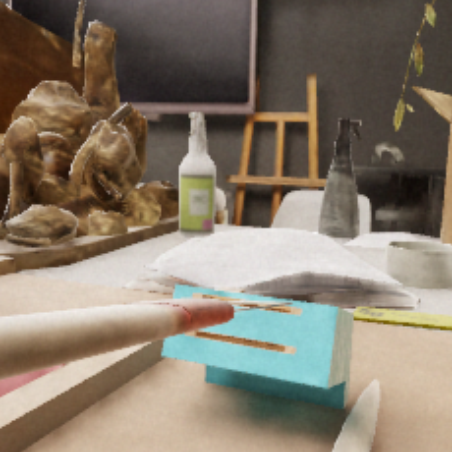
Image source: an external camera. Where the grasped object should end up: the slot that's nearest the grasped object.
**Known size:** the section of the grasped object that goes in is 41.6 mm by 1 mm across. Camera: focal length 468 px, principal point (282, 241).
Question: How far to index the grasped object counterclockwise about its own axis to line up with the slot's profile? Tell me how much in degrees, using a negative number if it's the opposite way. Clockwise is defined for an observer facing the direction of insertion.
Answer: -6.8
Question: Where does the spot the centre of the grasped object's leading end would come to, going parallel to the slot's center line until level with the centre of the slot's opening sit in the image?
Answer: (249, 302)
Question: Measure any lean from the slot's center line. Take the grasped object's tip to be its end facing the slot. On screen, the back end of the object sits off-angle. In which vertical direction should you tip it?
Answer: Up
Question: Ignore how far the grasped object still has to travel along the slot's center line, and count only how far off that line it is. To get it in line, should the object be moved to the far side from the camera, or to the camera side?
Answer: To the far side from the camera, 2.1 mm.
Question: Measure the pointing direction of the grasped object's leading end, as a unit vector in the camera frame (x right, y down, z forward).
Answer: [0.29, 0.06, 0.95]
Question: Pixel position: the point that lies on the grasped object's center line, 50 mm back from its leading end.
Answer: (197, 311)
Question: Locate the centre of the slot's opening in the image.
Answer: (244, 303)
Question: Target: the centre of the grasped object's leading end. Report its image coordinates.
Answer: (249, 302)
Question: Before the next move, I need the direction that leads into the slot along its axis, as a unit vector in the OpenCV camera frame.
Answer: [0.28, 0.21, 0.93]
